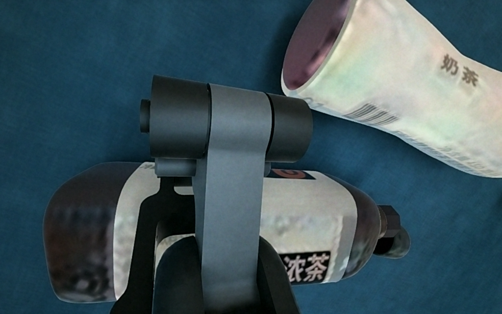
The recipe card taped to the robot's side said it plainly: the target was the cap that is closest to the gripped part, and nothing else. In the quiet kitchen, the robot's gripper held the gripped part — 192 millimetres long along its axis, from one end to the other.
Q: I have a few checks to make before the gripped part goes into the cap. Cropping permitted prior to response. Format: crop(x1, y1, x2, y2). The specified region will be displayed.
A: crop(260, 100, 470, 310)
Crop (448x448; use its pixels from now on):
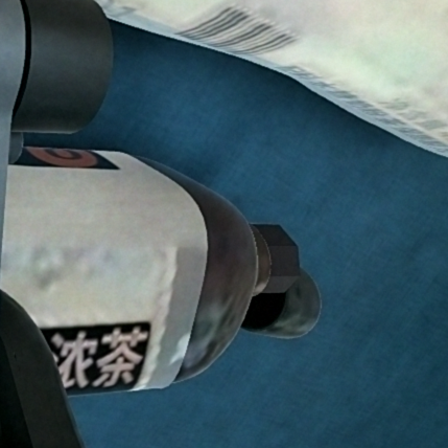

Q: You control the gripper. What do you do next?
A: Tilt the gripped part's rear end 14° toward the top of the picture and 6° to the near side, pivoting on its leading end. Shift the gripped part 13 mm toward the bottom of the picture and 8 mm to the far side. Then slide it straight in.
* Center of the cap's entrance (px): (250, 289)
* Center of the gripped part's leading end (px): (270, 256)
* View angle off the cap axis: 38°
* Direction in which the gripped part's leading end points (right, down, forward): [0.97, 0.06, 0.24]
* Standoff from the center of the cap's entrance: 5 mm
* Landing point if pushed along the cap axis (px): (279, 259)
